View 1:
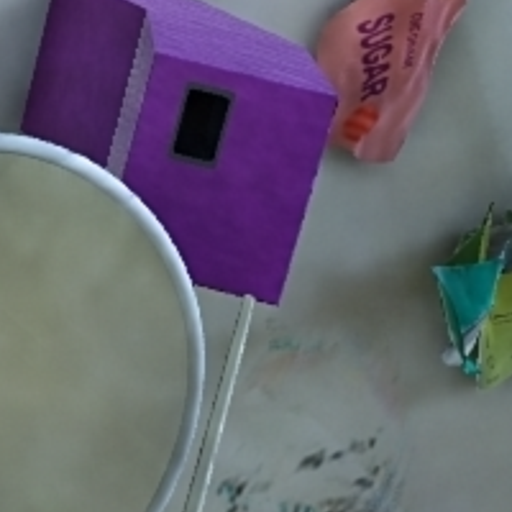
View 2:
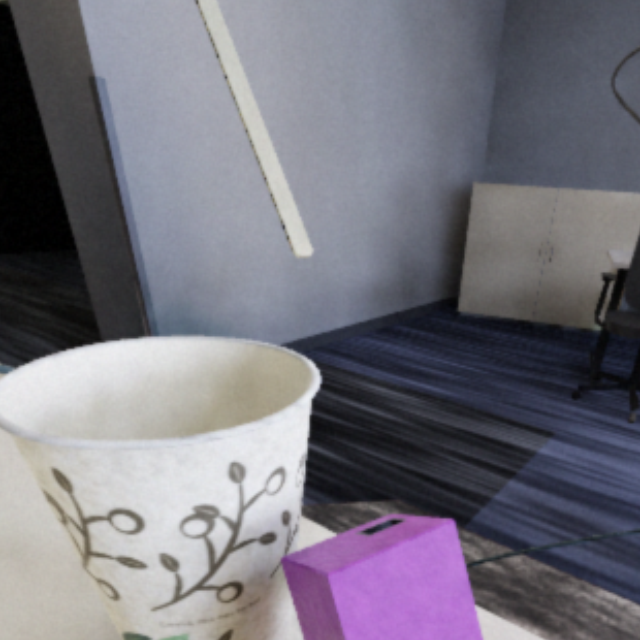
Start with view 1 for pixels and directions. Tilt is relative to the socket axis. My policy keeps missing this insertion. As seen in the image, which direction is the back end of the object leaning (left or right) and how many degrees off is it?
Left, 10.4 degrees
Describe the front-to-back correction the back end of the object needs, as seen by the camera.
Leaning away from the camera
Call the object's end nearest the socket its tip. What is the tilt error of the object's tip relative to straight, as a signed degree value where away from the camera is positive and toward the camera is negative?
+4.7°
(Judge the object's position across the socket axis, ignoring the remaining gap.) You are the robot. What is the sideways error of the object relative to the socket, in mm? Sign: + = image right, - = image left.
-1 mm
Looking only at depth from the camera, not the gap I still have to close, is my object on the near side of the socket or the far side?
It's on the far side.
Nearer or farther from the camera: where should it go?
nearer
